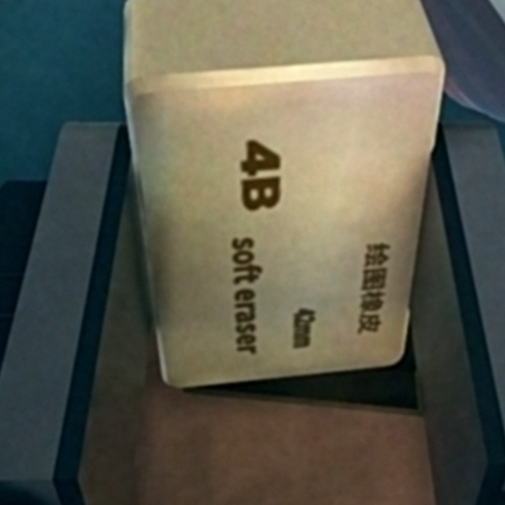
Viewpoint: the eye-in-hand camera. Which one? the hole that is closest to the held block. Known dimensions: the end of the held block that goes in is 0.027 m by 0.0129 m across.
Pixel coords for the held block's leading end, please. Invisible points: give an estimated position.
(281, 335)
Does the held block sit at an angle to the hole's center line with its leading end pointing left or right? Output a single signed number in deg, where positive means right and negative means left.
10
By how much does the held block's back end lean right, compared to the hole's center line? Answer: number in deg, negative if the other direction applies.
-10
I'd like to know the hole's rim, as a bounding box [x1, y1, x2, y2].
[191, 264, 466, 414]
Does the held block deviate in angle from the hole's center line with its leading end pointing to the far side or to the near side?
Far side
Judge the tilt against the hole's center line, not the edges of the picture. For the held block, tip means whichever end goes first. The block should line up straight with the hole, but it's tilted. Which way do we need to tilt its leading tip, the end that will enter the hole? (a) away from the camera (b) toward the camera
b
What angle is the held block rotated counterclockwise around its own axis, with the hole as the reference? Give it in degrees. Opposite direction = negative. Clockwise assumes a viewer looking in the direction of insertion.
8
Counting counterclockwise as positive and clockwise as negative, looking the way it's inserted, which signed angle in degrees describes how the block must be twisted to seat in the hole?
-8°
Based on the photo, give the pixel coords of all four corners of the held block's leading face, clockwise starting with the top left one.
(163, 304), (382, 281), (404, 368), (166, 397)
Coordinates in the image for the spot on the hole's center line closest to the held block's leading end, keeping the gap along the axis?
(338, 314)
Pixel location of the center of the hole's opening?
(331, 337)
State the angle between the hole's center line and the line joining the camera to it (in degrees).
39
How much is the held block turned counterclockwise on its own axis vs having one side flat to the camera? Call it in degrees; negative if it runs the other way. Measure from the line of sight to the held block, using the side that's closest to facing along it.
6
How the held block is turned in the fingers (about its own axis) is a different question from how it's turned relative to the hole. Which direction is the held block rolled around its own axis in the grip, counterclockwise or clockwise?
Counterclockwise
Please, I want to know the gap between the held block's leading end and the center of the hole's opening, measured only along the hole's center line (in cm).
0.4
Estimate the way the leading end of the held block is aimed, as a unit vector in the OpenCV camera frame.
[-0.04, 0.73, 0.68]
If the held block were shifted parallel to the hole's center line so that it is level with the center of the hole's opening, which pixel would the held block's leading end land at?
(274, 358)
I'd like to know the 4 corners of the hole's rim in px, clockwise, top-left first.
(205, 264), (449, 294), (466, 414), (191, 387)
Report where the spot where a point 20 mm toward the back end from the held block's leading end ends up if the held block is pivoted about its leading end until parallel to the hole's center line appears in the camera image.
(314, 217)
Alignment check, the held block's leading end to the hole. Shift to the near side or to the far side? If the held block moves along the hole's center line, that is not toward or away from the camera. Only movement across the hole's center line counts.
Far side
